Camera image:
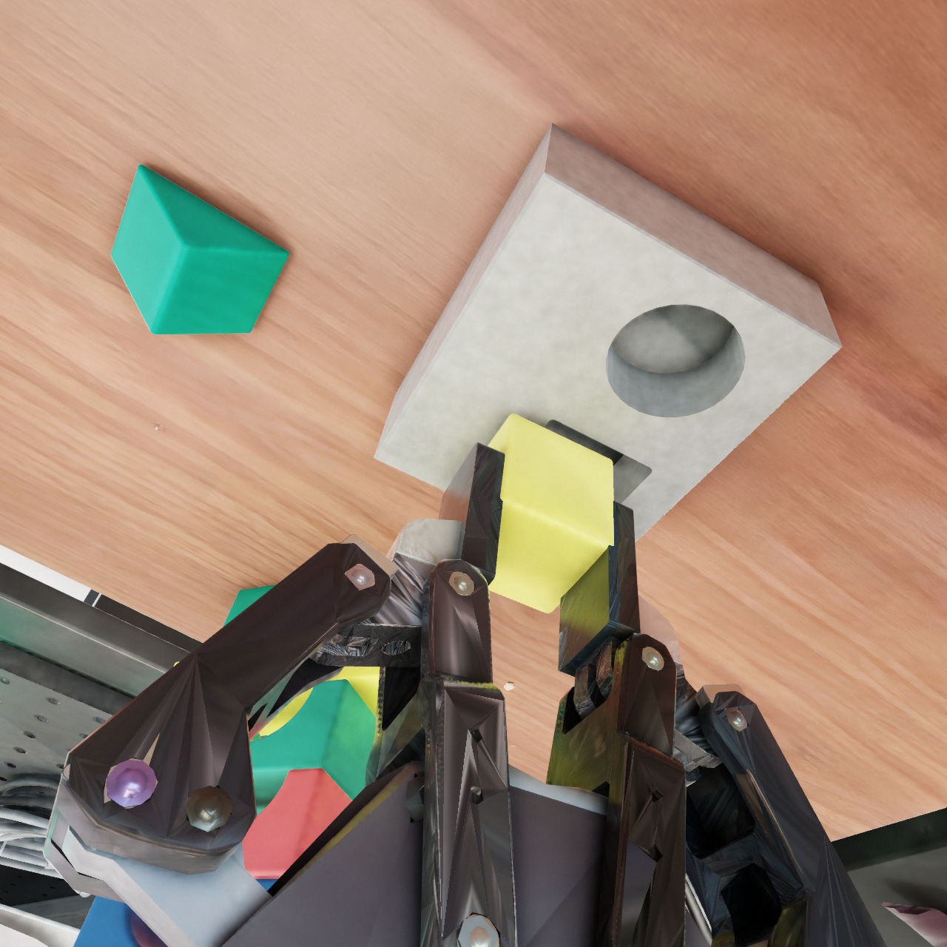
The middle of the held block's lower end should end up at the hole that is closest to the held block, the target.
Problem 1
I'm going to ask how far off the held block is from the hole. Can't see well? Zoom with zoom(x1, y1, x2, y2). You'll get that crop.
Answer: zoom(340, 330, 740, 730)
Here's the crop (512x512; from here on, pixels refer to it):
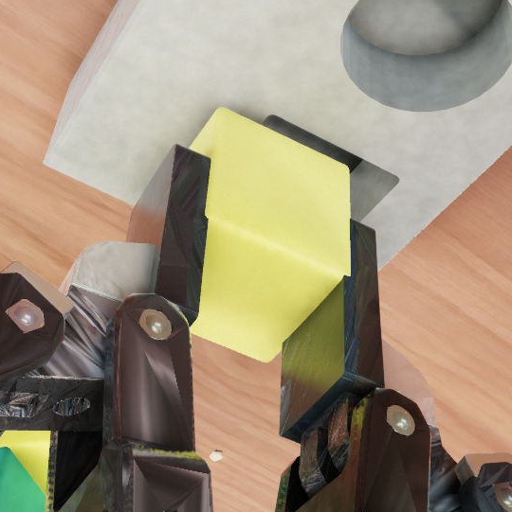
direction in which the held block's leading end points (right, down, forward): [0.12, -0.68, 0.73]
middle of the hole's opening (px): (294, 194)
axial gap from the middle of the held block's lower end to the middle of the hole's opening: 1.9 mm
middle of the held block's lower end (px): (248, 182)
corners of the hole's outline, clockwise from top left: (269, 112), (402, 178), (316, 266), (193, 208)
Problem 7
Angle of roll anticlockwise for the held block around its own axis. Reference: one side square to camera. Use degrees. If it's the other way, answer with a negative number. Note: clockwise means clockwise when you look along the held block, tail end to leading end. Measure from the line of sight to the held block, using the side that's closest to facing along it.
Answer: -26
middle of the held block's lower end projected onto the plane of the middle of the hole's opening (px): (248, 175)
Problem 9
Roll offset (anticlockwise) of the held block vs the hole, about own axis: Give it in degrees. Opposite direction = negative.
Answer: 1
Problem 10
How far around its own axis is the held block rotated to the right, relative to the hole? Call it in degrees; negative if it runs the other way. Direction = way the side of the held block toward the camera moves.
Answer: -1
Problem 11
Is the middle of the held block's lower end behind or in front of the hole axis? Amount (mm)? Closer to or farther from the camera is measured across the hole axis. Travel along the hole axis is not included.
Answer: in front, 4.0 mm
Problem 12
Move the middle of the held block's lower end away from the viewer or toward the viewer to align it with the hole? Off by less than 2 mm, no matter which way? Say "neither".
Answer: away
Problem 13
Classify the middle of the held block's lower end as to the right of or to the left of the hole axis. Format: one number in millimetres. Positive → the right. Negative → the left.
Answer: -9.3
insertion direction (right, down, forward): [0.13, -0.67, 0.73]
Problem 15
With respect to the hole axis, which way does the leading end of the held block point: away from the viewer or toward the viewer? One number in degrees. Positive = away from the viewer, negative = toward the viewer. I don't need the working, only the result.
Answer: 0
